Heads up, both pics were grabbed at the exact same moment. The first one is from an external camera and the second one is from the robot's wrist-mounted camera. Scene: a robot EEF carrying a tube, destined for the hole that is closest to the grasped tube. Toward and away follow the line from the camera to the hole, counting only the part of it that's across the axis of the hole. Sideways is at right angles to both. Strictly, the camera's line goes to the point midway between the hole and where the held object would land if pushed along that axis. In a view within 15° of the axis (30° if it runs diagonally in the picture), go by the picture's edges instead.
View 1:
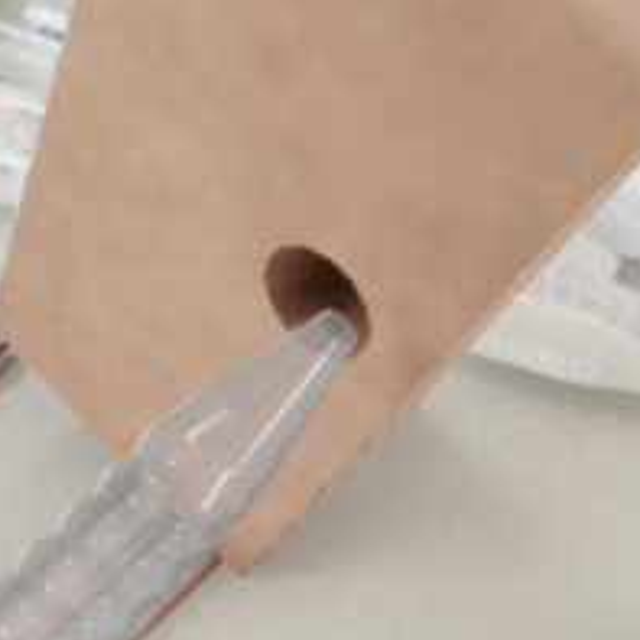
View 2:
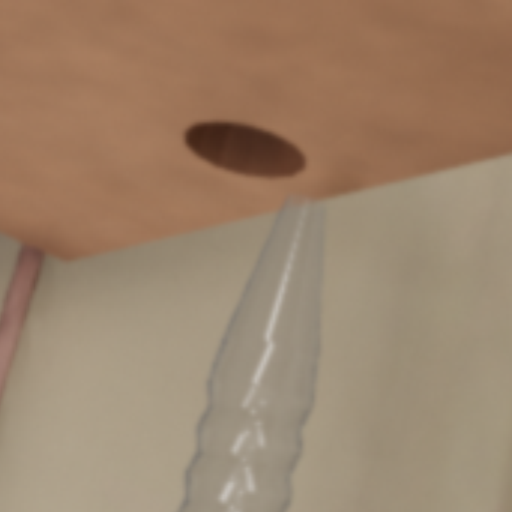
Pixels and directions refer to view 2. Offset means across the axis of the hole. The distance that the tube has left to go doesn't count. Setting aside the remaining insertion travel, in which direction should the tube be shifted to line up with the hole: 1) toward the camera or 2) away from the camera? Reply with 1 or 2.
2

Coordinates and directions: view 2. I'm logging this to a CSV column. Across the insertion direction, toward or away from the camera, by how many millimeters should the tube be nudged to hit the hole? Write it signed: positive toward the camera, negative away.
-3

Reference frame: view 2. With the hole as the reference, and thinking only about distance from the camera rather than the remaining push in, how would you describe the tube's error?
Closer to the camera than the target

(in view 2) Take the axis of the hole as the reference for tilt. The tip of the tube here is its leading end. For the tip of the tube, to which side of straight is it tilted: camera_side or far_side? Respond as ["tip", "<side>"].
["tip", "camera_side"]

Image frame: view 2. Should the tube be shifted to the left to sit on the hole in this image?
Yes

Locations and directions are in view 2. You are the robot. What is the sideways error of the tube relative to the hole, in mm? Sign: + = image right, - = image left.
+7 mm

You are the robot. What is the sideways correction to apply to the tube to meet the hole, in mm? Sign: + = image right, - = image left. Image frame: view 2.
-7 mm
